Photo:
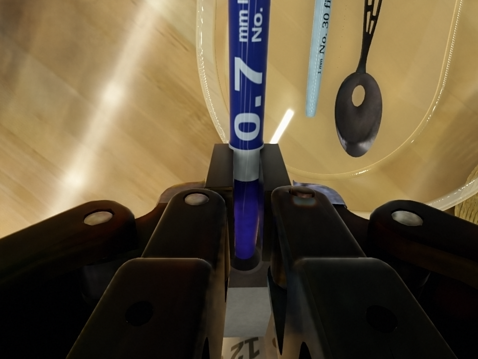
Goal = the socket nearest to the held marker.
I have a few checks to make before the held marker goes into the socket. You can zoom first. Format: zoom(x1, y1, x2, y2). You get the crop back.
zoom(140, 170, 280, 310)
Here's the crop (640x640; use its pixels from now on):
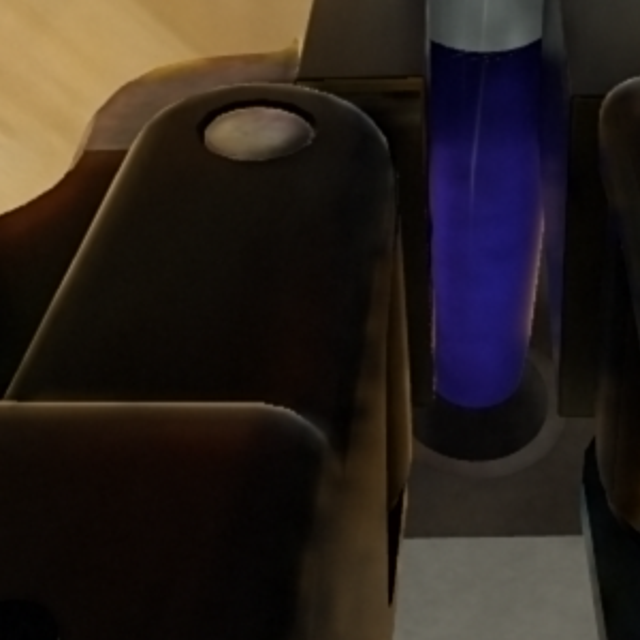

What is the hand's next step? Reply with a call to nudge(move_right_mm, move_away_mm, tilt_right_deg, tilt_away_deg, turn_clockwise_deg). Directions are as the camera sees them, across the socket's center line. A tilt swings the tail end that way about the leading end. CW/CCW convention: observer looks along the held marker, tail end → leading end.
nudge(-0.1, -0.7, 4, 0, 0)
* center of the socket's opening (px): (471, 394)
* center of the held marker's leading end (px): (475, 369)
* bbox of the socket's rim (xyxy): [394, 334, 548, 461]
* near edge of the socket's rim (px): (463, 460)
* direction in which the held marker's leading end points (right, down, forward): [0.00, 0.81, 0.58]
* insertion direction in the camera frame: [-0.07, 0.81, 0.58]
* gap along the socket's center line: 3.2 mm
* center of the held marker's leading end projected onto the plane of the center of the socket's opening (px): (472, 389)
